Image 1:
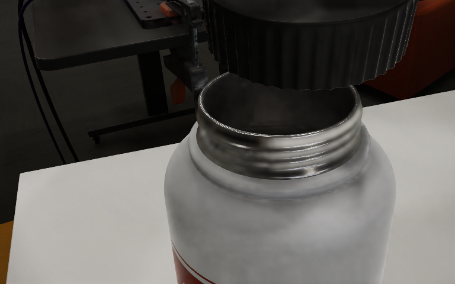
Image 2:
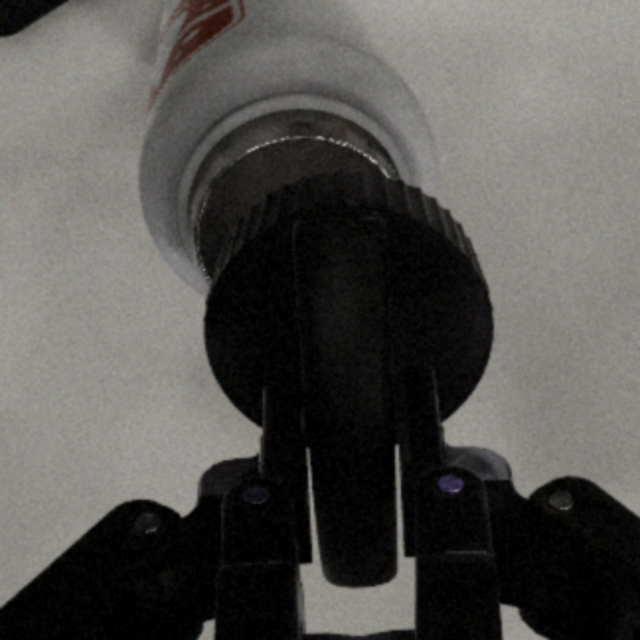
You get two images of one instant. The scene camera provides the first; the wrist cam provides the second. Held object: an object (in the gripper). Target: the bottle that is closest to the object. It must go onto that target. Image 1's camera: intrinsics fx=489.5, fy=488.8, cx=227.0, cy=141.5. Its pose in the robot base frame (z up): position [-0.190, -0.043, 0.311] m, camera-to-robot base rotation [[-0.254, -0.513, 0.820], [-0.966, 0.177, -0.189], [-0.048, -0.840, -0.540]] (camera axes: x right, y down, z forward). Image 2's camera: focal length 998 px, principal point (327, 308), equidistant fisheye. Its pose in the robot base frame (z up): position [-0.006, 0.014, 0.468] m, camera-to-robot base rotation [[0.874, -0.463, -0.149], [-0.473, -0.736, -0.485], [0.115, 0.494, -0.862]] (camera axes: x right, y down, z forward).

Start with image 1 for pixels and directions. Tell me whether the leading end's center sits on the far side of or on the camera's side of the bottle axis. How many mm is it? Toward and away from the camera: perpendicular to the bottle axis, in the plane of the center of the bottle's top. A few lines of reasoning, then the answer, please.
Image 1: leading end at (304, 37), bottle at (277, 94)
Image 2: leading end at (347, 292), bottle at (301, 236)
Let g be the gap along the axis, d the offset away from image 1's camera, and s the offset to the right in image 1
s ≈ 9.0 mm
In image 1 it looks 19.8 mm out along the axis: 0.89 g + 0.46 d - 0.01 s = 19.8
In image 2 it looks 8.4 mm across the axis (right is positive): 1.0 d - 0.06 s = 8.4
Solving: g = 17.7 mm, d = 8.9 mm
Final answer: 8.9 mm to the far side
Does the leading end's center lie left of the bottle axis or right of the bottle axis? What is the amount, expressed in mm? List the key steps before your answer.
Leading end at (304, 37), bottle at (277, 94)
Gap along the axis ≈ 17.8 mm
Pushed straight on, it lands at (303, 83)
Its miss has a component of 25.0 px right
Scale that way ≈ 2.77 px/mm
Offset = 25.0 / 2.77 = 9.0 mm
Final answer: 9.0 mm right
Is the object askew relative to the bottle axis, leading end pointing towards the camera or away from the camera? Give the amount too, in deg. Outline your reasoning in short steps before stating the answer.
If it were straight, the object would be seen about 69° from end-on
It's seen about 62° from end-on
Its rear end leans 69 - 62 = 7° towards the camera, so its leading end points away from the camera
Final answer: 7 degrees away
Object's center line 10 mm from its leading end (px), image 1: (306, 10)
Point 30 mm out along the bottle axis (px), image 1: (278, 11)
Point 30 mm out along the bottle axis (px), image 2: (313, 290)
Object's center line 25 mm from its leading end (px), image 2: (349, 346)
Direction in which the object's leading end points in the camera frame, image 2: [0.00, -0.51, 0.86]
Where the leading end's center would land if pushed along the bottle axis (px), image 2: (338, 261)
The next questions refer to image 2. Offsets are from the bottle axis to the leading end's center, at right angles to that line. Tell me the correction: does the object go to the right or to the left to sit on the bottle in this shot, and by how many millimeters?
To the left, 8.1 millimeters
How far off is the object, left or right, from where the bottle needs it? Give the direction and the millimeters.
8.1 mm right
